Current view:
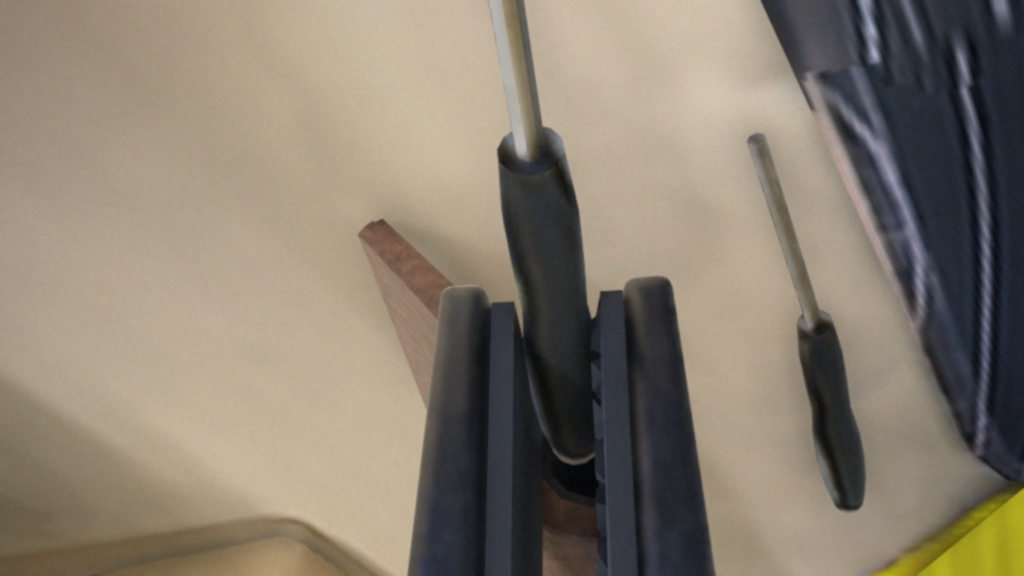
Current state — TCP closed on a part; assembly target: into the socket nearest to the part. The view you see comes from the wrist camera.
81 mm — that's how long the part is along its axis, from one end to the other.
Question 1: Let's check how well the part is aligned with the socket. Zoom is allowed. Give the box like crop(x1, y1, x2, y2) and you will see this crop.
crop(330, 196, 710, 576)
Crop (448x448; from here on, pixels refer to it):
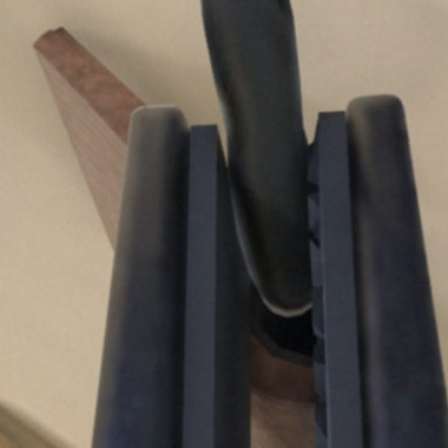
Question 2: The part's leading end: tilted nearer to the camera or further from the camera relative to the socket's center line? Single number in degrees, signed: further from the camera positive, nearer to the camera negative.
6
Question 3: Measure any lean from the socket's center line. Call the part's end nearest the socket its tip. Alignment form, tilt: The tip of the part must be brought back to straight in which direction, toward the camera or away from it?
The tip must be brought back 6° toward the camera.
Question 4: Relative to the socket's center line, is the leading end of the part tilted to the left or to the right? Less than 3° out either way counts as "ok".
ok
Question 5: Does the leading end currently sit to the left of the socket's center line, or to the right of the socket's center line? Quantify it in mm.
Left, 2.1 mm
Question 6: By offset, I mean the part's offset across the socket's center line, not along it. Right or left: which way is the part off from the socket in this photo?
It's off to the left.
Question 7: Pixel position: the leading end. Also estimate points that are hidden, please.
(289, 291)
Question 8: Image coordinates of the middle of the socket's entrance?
(315, 301)
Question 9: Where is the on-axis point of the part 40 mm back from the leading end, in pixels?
(246, 13)
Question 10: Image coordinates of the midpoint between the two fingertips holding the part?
(278, 188)
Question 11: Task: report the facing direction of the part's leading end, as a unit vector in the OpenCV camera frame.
[0.12, 0.57, 0.82]
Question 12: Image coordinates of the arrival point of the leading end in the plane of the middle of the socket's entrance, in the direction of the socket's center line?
(293, 308)
